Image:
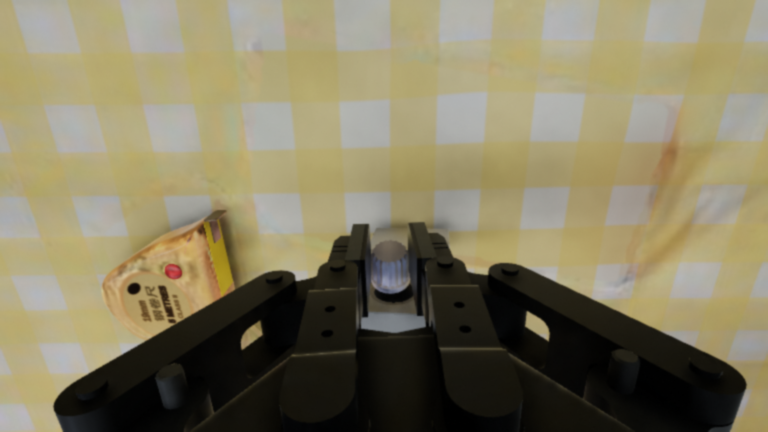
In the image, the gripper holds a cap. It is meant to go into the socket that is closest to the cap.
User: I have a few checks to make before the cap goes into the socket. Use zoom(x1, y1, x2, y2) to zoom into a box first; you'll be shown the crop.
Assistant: zoom(350, 230, 450, 330)
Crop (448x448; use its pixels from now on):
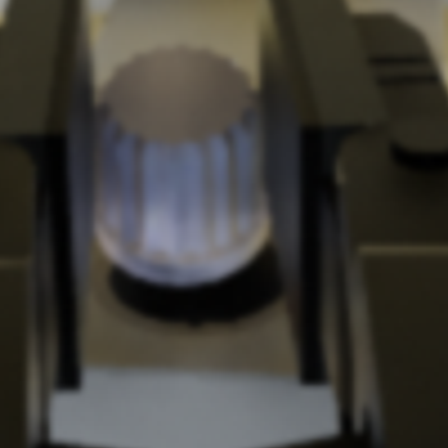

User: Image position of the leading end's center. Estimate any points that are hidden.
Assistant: (182, 217)

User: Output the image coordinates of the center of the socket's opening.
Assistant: (199, 274)

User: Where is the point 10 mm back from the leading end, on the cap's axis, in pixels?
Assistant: (179, 143)

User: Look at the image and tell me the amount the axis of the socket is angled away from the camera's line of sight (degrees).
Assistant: 59.1

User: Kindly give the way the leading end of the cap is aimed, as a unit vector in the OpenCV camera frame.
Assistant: [0.03, 0.80, 0.60]

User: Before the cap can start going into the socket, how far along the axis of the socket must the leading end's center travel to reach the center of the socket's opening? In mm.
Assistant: 6 mm

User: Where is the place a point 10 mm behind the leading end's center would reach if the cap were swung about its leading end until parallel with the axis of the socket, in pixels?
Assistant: (178, 125)

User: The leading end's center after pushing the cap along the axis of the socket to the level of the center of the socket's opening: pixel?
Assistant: (184, 275)

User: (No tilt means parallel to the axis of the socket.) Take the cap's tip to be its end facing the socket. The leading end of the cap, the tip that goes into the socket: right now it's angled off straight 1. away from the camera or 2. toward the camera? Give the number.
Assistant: 1

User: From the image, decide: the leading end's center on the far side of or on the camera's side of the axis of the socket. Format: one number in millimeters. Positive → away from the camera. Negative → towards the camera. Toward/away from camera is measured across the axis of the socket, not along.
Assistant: 0
